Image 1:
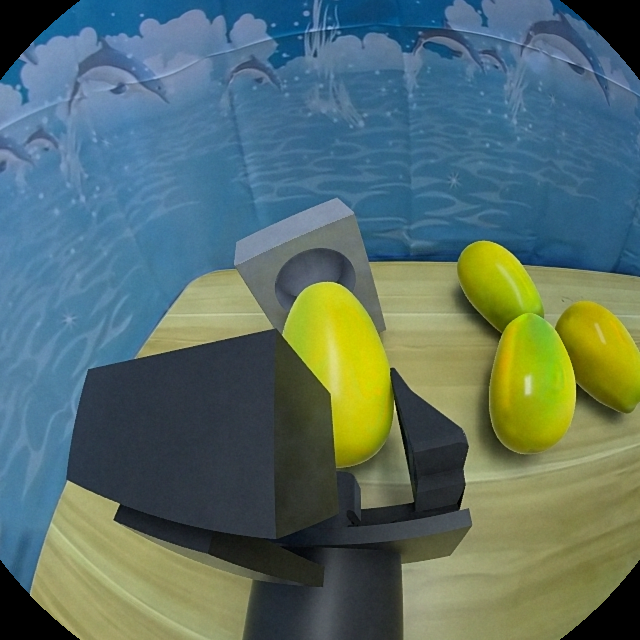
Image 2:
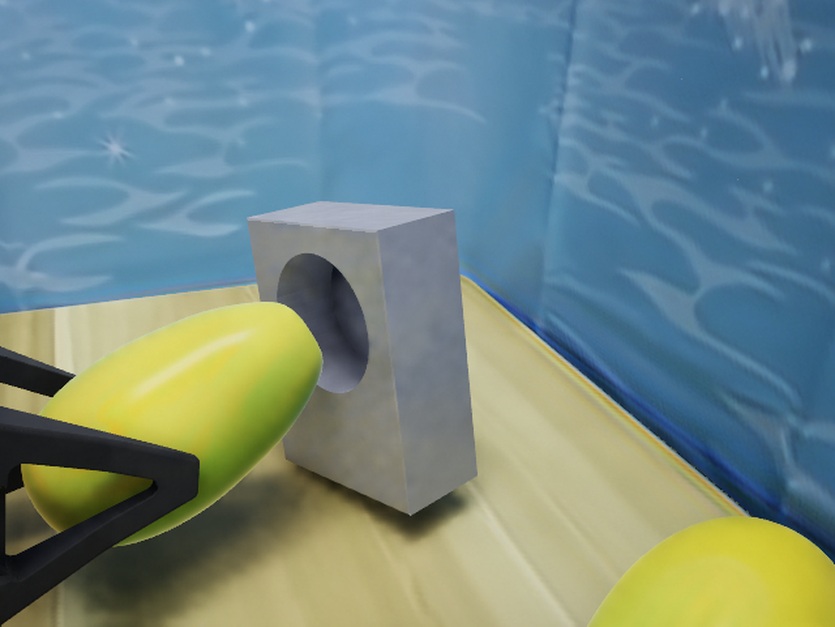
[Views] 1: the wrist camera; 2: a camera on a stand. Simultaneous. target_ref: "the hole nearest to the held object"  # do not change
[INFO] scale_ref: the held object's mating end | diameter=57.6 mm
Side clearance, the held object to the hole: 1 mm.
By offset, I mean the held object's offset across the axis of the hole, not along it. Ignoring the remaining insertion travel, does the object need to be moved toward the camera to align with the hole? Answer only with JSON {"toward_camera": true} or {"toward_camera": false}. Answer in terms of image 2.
{"toward_camera": false}
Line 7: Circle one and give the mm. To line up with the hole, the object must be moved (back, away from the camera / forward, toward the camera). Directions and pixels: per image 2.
Back, away from the camera, 2.4 mm
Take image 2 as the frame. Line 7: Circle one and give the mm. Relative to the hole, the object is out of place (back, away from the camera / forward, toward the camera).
Forward, toward the camera, 2.4 mm
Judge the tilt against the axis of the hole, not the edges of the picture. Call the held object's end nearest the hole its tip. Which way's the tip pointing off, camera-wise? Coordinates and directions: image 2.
Toward the camera.
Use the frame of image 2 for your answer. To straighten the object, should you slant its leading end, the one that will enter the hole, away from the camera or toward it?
away
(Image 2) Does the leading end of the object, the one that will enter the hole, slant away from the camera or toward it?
toward
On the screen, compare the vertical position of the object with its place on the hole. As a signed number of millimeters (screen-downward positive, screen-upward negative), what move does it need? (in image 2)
-1.4 mm
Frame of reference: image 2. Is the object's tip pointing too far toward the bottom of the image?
No
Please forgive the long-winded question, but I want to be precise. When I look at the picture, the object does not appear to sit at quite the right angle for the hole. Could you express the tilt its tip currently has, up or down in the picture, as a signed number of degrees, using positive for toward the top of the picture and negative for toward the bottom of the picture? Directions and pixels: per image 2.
+14°
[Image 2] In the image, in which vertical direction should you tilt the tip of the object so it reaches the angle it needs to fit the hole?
Down
